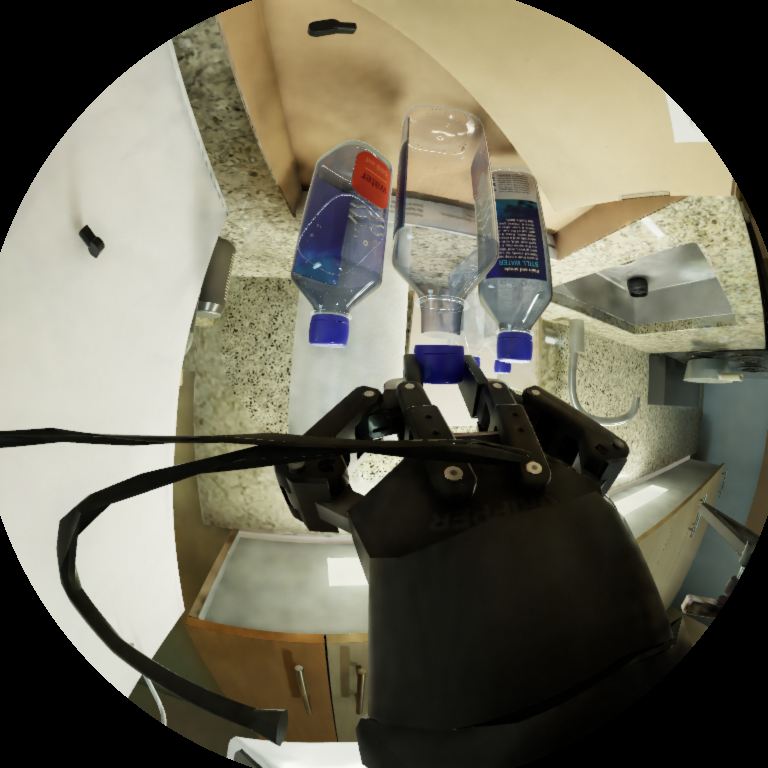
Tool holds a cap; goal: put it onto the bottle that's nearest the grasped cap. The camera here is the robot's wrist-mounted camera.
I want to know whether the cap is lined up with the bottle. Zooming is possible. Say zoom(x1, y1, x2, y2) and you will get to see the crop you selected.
zoom(380, 310, 480, 410)
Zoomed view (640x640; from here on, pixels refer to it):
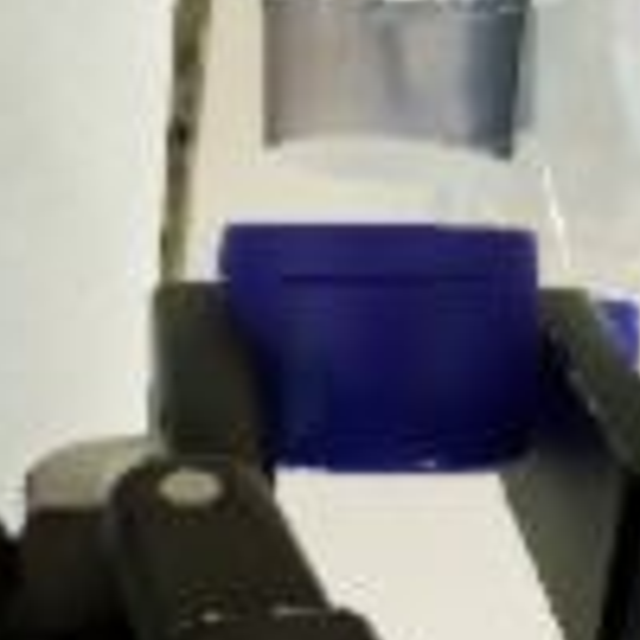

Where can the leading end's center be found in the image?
[378, 224]

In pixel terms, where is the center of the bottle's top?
[387, 162]

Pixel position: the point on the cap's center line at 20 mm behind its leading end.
[375, 441]

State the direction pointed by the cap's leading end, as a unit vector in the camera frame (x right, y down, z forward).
[0.00, -0.99, -0.13]

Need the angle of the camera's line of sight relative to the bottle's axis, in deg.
80°

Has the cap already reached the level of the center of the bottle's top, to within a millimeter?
no

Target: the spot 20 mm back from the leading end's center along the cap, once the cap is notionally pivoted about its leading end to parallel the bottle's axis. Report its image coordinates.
[365, 442]

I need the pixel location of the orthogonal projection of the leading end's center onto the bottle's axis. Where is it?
[384, 222]

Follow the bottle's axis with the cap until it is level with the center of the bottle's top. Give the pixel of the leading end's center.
[381, 165]

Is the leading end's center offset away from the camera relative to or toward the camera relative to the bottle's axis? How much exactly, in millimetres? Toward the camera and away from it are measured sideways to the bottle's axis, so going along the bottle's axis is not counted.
Hard to tell from this view: probably between 9 mm toward and 6 mm away. I'd look again from closer, or from another side.

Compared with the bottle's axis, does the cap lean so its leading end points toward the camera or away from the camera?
toward

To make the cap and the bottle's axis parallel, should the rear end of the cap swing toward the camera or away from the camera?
toward

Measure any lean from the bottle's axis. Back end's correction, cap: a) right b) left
b

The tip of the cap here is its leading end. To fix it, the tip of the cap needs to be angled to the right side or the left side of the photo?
It needs to be angled to the right side.

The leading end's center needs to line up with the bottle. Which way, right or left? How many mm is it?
right, 1 mm
